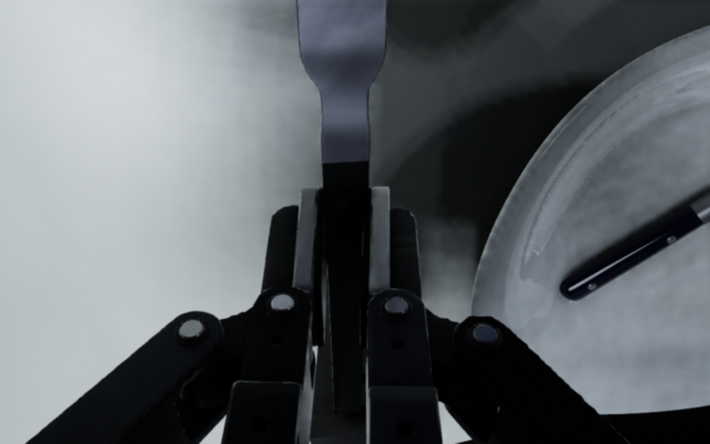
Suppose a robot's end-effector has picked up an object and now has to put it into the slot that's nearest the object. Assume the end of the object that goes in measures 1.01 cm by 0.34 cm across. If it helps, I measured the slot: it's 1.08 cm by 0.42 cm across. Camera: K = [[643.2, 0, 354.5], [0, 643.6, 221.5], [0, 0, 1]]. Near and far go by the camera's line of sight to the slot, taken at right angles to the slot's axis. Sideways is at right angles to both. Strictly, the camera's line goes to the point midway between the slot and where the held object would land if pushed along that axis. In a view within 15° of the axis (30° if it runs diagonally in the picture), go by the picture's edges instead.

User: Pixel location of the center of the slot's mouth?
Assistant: [358, 411]

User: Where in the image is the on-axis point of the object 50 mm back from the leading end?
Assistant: [346, 324]

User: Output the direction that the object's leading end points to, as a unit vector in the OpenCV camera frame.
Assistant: [0.00, 0.75, 0.67]

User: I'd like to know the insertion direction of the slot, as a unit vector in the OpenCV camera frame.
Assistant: [0.26, 0.72, 0.64]

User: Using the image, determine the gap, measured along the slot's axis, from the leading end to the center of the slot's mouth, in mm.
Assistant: 2 mm

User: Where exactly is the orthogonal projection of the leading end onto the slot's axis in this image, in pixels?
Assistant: [357, 409]

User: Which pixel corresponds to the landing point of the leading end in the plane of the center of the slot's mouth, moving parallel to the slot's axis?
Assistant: [348, 414]

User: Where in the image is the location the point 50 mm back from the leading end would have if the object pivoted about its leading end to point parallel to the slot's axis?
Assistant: [305, 327]

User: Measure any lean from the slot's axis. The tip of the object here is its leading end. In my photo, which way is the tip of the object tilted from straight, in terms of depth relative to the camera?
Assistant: Away from the camera

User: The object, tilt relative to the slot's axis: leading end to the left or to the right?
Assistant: left

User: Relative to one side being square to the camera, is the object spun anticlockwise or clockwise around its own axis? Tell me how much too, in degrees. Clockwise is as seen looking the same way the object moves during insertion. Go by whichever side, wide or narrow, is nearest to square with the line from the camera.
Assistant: anticlockwise, 4.8°

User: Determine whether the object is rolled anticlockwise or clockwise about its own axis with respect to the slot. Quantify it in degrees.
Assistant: anticlockwise, 7.6°

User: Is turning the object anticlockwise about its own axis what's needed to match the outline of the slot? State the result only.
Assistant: no

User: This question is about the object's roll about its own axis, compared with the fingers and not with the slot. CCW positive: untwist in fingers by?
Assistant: -6.5°
